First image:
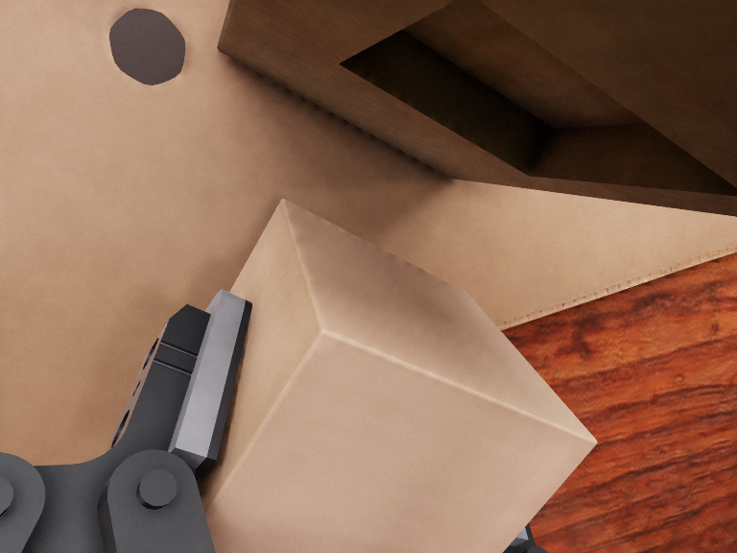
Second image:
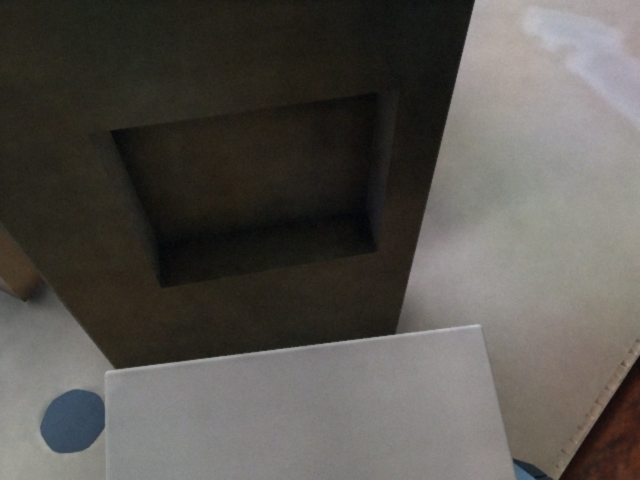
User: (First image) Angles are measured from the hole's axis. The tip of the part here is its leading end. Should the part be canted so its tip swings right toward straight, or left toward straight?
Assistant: Left
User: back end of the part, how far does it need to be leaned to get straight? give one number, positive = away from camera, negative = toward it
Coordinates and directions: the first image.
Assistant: -9°
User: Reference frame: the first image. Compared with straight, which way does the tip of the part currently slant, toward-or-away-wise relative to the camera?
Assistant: Toward the camera
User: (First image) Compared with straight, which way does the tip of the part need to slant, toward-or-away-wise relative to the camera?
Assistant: Away from the camera
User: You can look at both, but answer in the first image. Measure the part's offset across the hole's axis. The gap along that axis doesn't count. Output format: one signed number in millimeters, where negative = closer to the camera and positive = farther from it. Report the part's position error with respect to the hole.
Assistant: 2.6
